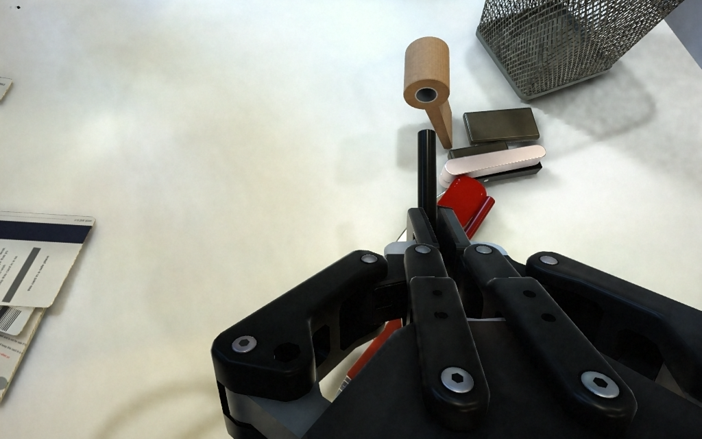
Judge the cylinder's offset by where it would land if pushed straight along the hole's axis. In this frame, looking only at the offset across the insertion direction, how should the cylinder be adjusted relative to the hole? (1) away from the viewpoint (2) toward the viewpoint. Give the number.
1
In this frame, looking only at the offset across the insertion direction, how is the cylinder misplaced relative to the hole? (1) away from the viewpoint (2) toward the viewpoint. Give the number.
2
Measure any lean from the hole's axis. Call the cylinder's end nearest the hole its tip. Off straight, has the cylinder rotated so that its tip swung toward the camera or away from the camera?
Toward the camera
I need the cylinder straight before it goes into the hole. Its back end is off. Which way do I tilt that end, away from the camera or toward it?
Toward the camera.
